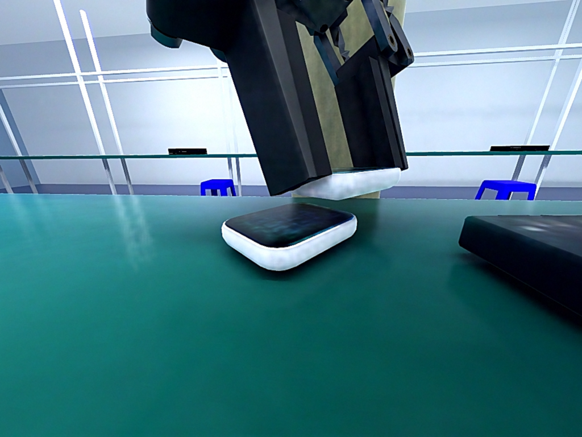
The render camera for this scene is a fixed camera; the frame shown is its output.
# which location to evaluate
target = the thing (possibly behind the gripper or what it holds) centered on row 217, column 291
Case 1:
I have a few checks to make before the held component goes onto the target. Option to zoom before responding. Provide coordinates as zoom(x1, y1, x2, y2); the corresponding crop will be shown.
zoom(170, 20, 500, 350)
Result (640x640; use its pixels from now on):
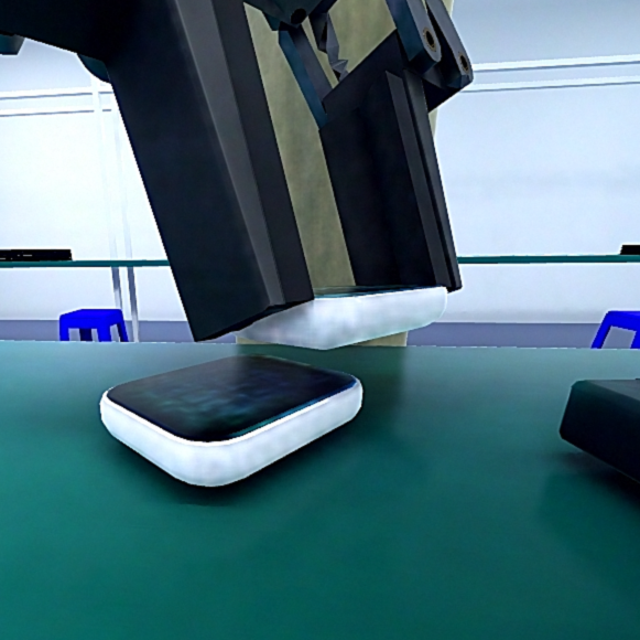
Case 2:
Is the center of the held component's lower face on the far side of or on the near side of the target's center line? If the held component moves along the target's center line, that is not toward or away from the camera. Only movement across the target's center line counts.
Far side
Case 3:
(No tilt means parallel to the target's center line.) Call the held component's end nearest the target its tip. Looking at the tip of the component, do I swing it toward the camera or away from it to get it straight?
Away
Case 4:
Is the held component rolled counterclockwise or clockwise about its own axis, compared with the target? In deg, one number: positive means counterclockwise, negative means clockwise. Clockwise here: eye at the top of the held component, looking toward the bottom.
-5
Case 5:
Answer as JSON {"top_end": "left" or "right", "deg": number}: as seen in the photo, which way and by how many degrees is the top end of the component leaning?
{"top_end": "left", "deg": 3}
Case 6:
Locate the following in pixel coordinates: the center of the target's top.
[236, 382]
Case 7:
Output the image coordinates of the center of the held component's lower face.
[330, 335]
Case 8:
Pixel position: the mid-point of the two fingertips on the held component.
[346, 316]
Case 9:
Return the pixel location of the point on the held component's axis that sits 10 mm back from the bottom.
[331, 292]
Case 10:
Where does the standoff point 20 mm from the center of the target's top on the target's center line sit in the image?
[235, 282]
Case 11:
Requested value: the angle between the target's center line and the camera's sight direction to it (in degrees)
72
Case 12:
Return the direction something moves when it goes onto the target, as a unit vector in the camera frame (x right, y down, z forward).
[0.01, 0.95, 0.32]
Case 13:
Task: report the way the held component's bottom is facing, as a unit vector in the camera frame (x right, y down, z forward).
[0.05, 0.96, 0.27]
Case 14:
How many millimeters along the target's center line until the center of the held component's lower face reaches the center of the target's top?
6.2 mm
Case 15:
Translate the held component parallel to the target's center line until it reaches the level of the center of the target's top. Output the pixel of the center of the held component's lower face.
[329, 360]
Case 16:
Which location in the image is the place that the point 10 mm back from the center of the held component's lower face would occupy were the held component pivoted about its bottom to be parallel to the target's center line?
[333, 292]
